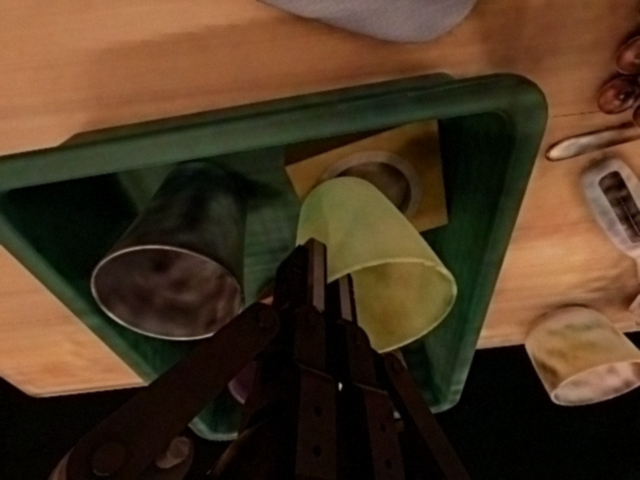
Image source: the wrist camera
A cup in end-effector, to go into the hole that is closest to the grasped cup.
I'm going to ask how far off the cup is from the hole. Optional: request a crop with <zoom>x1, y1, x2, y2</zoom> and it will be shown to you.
<zoom>200, 100, 460, 360</zoom>
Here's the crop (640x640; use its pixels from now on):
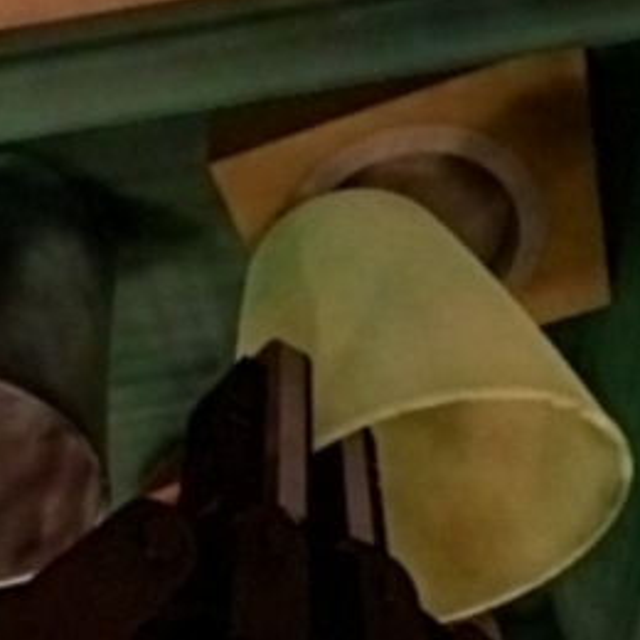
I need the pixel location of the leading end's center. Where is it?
(346, 270)
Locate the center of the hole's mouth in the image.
(411, 250)
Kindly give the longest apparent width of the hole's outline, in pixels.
221
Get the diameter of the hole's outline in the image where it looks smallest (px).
177
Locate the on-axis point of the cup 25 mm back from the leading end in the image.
(367, 333)
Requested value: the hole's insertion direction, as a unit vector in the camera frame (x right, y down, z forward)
[-0.07, -0.65, 0.76]
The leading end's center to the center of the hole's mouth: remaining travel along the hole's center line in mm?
4.7 mm
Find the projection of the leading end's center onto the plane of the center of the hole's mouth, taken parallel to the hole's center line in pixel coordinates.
(344, 260)
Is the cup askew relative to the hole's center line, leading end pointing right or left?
Left
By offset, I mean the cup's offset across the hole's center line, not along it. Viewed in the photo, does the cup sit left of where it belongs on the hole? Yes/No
Yes
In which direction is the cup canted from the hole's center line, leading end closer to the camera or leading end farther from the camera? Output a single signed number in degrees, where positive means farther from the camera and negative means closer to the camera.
-5
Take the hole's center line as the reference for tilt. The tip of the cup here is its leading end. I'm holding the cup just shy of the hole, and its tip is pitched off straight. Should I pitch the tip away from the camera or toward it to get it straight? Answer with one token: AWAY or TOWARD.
AWAY
